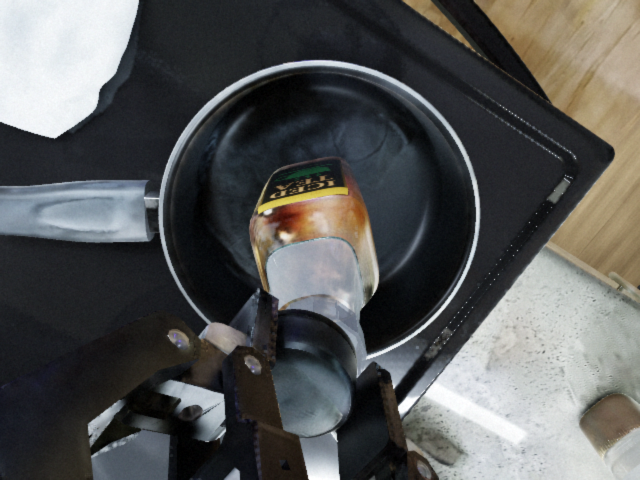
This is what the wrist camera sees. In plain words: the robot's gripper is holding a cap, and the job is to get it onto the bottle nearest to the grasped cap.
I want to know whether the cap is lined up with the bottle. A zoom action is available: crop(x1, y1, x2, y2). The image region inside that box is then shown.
crop(190, 210, 400, 420)
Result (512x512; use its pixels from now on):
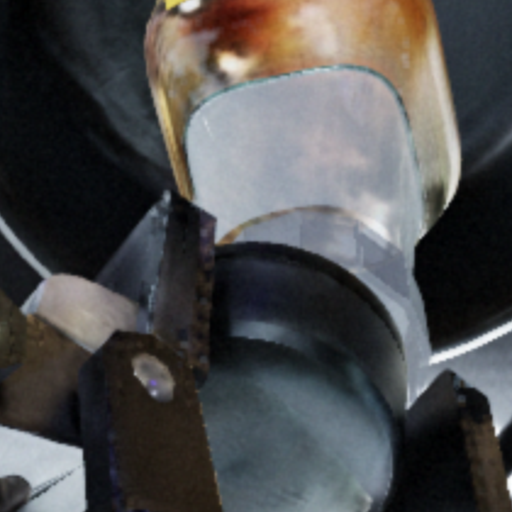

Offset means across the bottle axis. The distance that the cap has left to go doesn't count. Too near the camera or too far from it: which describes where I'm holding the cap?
Too near the camera.

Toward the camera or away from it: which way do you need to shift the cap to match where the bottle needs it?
Away

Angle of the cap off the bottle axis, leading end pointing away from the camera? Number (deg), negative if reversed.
-6

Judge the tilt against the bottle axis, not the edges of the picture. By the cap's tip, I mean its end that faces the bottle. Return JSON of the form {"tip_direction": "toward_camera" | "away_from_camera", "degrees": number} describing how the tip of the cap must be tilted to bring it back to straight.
{"tip_direction": "away_from_camera", "degrees": 6}
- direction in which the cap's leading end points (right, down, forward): [0.08, -0.44, 0.89]
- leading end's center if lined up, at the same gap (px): x=312, y=384
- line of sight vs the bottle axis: 34°
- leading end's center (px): x=272, y=355
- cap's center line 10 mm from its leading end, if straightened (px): x=269, y=398
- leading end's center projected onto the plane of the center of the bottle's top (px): x=273, y=336
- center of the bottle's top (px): x=311, y=363

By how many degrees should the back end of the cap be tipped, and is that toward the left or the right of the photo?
5°, toward the right.

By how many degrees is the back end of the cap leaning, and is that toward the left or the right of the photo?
5°, toward the left.
